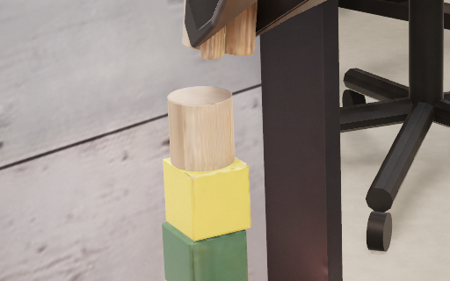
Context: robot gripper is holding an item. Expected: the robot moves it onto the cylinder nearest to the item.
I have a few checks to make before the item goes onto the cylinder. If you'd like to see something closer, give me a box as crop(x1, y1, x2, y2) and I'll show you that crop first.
crop(100, 0, 280, 180)
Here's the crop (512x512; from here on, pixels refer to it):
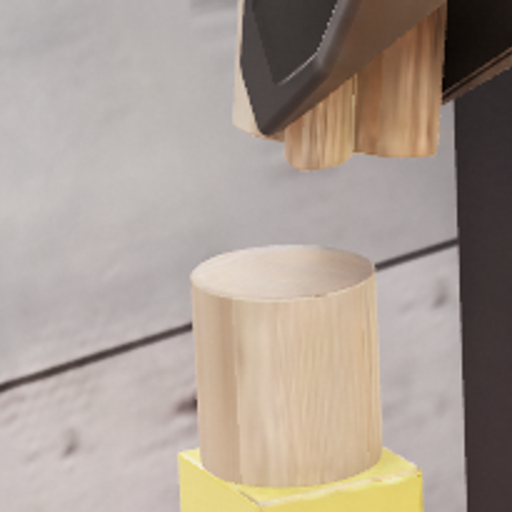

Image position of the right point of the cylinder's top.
(376, 267)

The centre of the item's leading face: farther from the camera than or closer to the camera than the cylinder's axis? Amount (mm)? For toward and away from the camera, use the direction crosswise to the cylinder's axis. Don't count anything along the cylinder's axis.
farther, 4 mm

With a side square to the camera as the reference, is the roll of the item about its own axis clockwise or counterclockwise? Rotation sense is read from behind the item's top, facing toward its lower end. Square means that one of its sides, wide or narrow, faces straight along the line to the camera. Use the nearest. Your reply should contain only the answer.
counterclockwise

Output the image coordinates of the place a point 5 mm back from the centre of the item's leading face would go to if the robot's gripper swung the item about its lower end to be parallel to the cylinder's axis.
(333, 108)

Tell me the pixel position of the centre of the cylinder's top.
(282, 271)

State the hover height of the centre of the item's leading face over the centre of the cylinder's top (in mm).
19 mm

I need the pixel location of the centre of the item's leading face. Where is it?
(334, 140)

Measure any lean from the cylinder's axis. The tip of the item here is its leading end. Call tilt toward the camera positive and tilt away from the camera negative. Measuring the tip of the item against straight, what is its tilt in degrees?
-2.8°

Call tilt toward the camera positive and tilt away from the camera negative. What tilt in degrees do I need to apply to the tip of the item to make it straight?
+2.8°

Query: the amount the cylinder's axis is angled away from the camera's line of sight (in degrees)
72.7°

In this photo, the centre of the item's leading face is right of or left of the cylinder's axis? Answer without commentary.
right

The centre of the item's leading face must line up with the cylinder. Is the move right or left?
left

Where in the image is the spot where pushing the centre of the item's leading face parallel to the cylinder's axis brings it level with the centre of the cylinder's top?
(339, 262)

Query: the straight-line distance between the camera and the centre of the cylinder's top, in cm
69.6 cm

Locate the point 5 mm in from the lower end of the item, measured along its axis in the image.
(336, 109)

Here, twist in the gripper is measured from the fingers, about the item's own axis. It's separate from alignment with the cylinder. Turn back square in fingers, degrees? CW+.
-5.4°

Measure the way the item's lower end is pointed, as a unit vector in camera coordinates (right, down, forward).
[-0.05, 0.93, 0.37]

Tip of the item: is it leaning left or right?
Left.

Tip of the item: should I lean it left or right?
Right.
